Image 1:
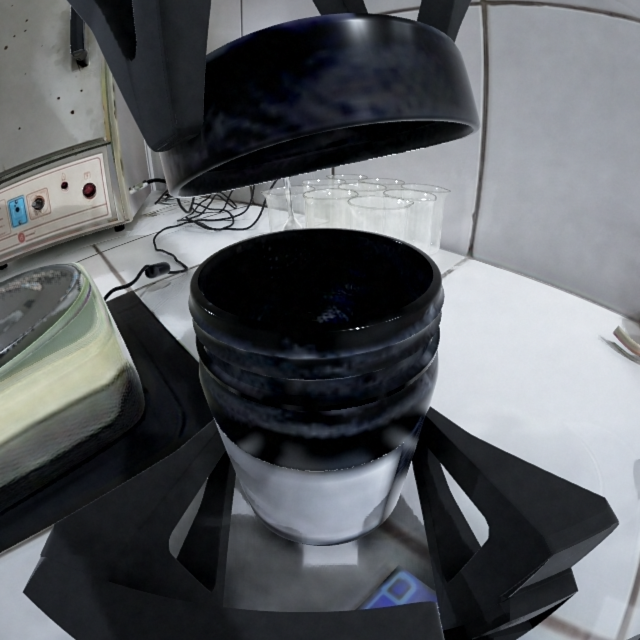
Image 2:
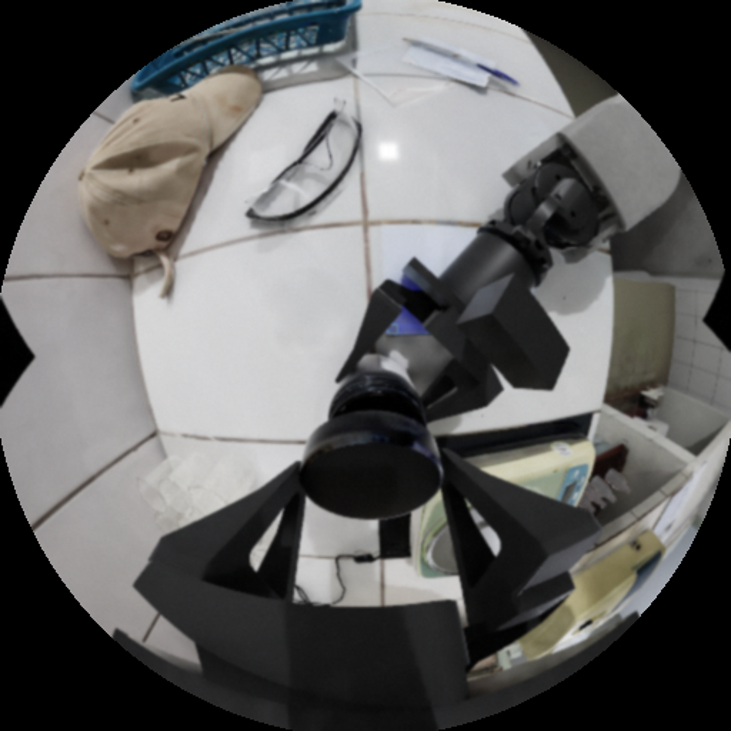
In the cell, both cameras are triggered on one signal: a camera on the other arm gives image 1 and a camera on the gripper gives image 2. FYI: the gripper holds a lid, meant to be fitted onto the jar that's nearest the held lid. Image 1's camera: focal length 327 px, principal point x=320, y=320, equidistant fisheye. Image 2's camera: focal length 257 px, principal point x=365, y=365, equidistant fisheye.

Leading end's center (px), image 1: x=324, y=158
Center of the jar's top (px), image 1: x=314, y=261
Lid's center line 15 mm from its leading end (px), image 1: x=308, y=94
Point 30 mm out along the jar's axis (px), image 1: x=309, y=127
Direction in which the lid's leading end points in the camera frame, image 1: [0.22, 0.90, 0.36]
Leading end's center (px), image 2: x=371, y=461
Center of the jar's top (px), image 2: x=377, y=439
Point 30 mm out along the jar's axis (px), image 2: x=378, y=470
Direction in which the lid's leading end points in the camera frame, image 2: [-0.01, -0.48, 0.88]
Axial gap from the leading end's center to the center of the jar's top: 23.1 mm
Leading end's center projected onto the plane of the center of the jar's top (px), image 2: x=371, y=438
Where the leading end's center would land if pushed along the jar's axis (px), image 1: x=327, y=257

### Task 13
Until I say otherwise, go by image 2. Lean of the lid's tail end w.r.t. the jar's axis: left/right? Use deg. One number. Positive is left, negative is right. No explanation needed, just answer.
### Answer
-1

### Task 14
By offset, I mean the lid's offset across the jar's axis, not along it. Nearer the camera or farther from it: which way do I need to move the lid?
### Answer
Farther from it.

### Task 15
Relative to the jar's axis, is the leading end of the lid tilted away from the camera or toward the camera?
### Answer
Toward

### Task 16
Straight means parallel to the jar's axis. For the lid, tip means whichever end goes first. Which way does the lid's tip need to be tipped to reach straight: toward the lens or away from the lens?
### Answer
Away from the lens, by 15°.
